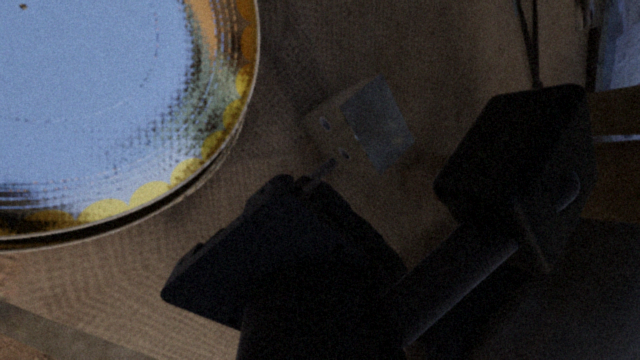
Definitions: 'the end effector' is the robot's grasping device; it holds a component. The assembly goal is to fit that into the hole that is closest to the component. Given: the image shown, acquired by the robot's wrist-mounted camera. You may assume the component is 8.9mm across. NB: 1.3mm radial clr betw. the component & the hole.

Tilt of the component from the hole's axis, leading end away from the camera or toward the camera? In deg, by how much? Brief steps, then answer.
If it were straight, the component would be seen about 70° from end-on
It's seen about 80° from end-on
Its back end leans 80 - 70 = 10° away from the camera, so its leading end points toward the camera
So: Toward, 10 deg
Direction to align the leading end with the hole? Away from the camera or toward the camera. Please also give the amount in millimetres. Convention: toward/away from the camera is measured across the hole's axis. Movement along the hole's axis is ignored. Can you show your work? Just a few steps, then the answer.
Leading end at (335, 160), hole at (344, 154)
Gap along the axis ≈ 8.9 mm
Pushed straight in, it lands at (343, 154)
Its miss has a component of 1.0 px away from the camera
Scale that way ≈ 0.47 px/mm
Offset = 1.0 / 0.47 = 2.1 mm
So: Toward, 2.1 mm
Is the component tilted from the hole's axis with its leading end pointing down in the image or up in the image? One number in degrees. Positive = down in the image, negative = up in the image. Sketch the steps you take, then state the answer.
Leading end at (335, 160)
20 mm back along its center line: (316, 175)
If it were straight, that would be at (318, 176)
The difference has a component of 1.7 px up in the image
At about 1.21 px/mm, that's 1.7 / 1.21 = 1.4 mm
Its back end leans asin(1.4 / 20) = 4° that way, so its leading end points down in the image
So: 4
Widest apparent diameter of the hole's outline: 14 px
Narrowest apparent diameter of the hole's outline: 6 px
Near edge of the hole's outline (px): (346, 152)
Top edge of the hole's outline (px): (339, 148)
